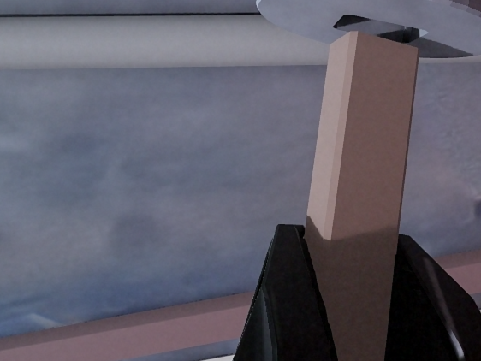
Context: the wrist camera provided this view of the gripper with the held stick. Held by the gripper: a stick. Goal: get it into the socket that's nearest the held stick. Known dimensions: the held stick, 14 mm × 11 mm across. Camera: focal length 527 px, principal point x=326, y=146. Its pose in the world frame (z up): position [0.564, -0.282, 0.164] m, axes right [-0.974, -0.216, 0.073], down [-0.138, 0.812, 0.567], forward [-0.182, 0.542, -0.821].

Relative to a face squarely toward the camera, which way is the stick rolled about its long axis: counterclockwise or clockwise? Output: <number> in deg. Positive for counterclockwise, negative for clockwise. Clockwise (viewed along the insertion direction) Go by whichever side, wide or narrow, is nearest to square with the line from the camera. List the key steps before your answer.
Across its leading end, its midline runs from x=339, y=37 to x=406, y=56
Square to the camera, that would run from x=336, y=42 to x=412, y=51
So it's rolled about 25° clockwise
Answer: -25
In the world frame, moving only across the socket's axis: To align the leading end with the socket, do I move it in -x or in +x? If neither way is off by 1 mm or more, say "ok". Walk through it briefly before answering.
Move right ≈ 0.3 mm, along [-0.97, -0.12, 0.21]
Move away from the camera ≈ -1.8 mm, along [-0.24, 0.54, -0.80]
x: 0.3 × -0.97 + -1.8 × -0.24 = 0.1 mm
Answer: ok
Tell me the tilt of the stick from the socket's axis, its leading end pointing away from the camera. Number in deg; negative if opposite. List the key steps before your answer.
If it were straight, the stick would be seen about 78° from end-on
It's seen about 72° from end-on
Its rear end leans 78 - 72 = 6° toward the camera, so its leading end points away from the camera
Answer: 6
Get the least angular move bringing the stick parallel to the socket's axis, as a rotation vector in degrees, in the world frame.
[-7, 0, 0]
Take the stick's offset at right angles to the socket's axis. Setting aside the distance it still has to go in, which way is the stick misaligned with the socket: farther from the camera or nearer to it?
Farther
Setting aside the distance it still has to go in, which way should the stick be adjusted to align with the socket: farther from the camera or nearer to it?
Nearer
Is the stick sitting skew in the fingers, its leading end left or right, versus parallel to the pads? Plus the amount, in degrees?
0 deg
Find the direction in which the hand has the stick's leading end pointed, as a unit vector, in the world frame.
[-0.02, -0.76, -0.65]
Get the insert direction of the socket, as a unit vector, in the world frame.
[-0.02, -0.83, -0.55]
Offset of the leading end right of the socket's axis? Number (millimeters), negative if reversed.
-0.3
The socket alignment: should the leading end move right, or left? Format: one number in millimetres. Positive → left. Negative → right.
-0.3
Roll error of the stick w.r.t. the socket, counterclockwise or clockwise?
Clockwise
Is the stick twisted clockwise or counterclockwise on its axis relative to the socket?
Clockwise
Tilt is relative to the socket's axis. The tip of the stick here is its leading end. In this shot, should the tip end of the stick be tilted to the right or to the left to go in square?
It should be tilted to the right.
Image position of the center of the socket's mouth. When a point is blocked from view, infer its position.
x=378, y=29
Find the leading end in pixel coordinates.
x=374, y=47
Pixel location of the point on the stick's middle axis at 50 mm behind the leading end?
x=339, y=324
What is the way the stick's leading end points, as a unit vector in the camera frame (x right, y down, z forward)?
[0.13, -0.98, 0.13]
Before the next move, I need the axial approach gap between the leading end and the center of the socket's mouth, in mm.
2.9 mm
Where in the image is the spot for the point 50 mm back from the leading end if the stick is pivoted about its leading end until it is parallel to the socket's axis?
x=331, y=315
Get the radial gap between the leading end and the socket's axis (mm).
1.8 mm
